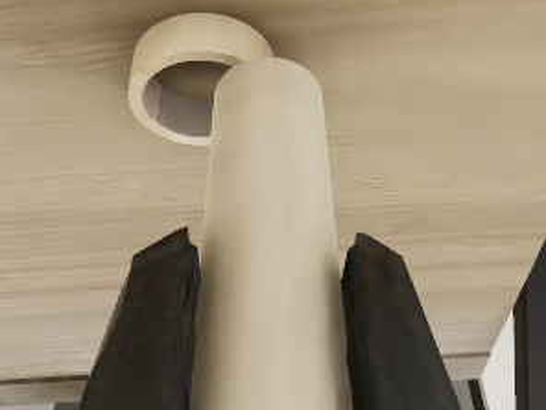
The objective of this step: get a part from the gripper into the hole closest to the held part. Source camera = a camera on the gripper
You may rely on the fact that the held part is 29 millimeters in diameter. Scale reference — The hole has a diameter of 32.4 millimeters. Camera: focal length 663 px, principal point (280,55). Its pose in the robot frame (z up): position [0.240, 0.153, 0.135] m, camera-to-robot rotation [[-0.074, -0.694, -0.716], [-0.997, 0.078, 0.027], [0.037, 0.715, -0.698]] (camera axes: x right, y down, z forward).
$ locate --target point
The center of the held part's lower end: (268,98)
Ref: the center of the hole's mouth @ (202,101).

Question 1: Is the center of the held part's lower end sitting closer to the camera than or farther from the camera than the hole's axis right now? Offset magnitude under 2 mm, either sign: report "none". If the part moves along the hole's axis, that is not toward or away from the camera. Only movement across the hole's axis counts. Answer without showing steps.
Closer

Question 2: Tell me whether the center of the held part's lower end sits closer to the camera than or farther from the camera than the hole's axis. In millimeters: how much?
Closer, 6 mm

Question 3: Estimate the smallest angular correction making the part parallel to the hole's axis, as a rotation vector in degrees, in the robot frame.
[0, -8, 0]

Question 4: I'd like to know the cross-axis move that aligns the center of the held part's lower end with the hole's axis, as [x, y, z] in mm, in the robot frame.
[-3.1, 18.6, 0.0]

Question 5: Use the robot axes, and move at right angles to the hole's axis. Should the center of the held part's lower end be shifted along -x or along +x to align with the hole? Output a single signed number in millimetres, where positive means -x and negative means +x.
3

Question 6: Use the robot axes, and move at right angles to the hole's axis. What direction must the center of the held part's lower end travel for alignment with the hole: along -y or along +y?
+y

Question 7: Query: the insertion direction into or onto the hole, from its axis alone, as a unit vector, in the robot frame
[0.00, 0.00, -1.00]

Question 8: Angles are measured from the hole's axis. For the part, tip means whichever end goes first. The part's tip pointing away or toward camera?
away

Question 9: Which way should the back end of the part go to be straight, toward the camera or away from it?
Away from the camera, by 7°.

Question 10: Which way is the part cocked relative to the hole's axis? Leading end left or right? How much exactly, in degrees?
Right, 1 degree

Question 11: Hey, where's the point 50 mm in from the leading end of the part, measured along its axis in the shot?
(269,257)

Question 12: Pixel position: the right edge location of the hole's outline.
(261,102)

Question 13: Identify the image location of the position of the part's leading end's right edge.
(321,100)

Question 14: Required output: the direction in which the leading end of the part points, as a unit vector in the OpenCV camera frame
[-0.02, -0.62, 0.79]

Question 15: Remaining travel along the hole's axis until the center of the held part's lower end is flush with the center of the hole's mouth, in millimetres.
3 mm

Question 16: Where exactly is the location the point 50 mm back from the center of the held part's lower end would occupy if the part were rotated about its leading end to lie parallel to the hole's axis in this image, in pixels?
(273,273)

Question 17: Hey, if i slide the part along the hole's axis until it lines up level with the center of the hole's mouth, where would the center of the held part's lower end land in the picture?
(267,89)

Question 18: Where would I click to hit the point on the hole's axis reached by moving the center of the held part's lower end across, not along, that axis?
(201,111)

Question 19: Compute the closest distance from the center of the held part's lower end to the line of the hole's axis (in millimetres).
19 mm
